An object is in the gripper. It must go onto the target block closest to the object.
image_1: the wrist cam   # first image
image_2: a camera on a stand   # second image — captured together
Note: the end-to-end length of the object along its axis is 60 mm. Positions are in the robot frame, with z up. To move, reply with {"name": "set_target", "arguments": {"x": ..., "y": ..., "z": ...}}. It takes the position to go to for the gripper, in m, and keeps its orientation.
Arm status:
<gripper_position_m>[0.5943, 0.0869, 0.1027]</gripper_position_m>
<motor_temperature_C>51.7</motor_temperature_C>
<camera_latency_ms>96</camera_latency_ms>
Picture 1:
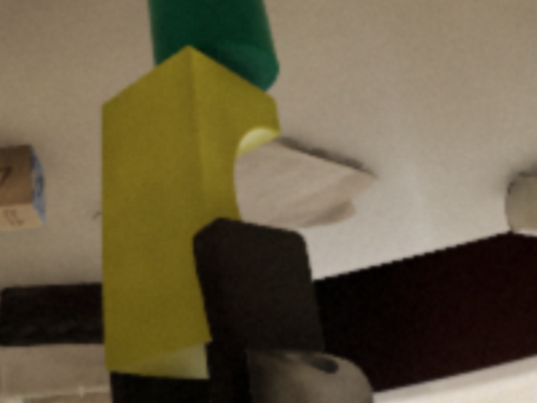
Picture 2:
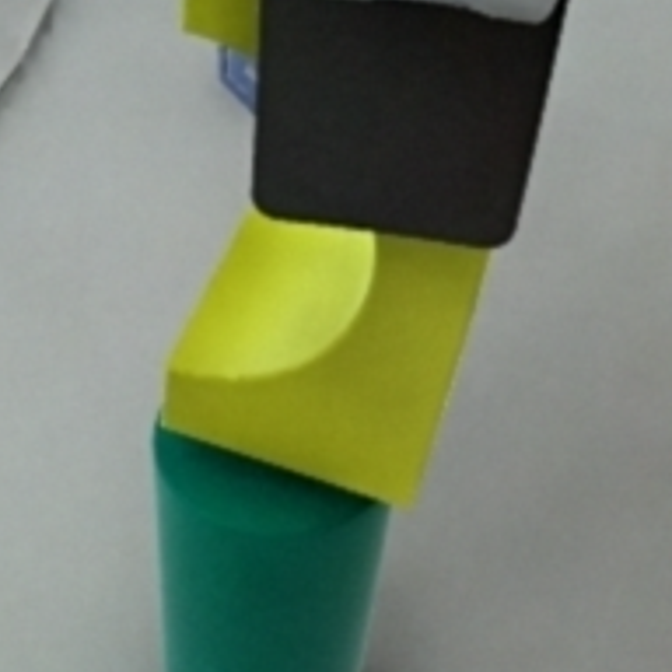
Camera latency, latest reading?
96 ms
